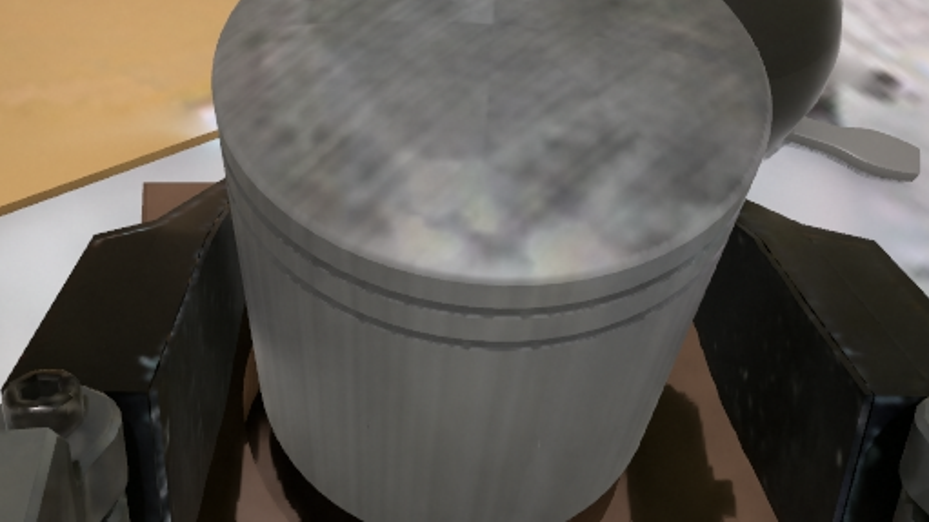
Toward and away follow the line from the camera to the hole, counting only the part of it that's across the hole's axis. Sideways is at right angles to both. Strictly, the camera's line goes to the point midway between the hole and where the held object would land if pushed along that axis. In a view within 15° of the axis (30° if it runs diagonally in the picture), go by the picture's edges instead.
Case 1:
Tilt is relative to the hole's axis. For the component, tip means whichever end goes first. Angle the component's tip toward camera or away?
away
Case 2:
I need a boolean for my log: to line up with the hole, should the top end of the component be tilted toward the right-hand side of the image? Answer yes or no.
yes
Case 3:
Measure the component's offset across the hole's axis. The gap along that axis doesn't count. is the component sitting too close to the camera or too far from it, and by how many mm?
too far from the camera, 2.8 mm
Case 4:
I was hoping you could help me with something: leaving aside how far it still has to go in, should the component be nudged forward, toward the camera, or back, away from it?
forward
